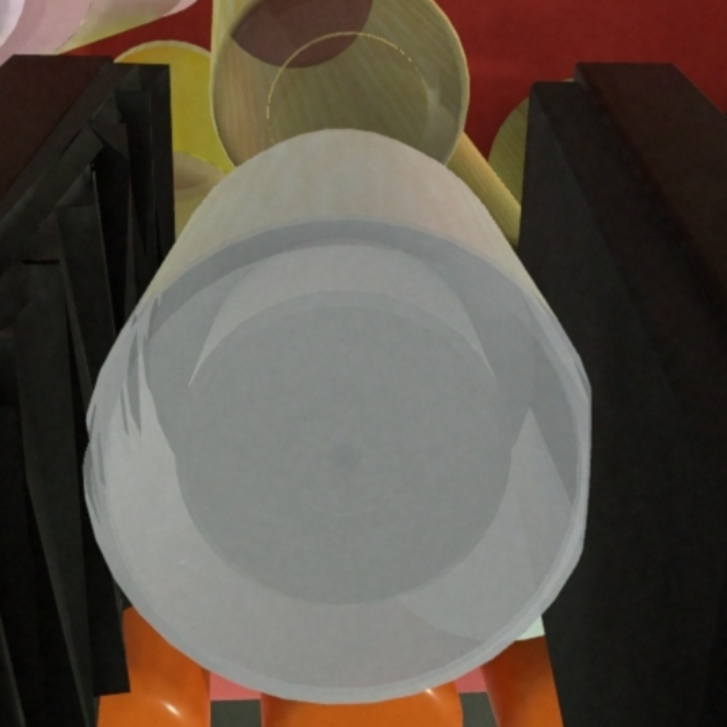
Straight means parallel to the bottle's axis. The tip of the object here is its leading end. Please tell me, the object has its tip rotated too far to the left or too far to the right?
Too far to the right.
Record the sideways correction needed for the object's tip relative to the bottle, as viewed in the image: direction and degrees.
Left, 2°
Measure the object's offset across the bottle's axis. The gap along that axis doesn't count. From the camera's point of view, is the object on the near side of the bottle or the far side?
The far side.
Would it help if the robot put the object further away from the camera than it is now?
No
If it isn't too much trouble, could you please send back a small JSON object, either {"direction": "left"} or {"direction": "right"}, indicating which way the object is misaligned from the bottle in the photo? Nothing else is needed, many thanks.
{"direction": "left"}
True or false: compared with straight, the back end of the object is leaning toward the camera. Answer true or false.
true
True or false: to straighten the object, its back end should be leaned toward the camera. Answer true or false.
false
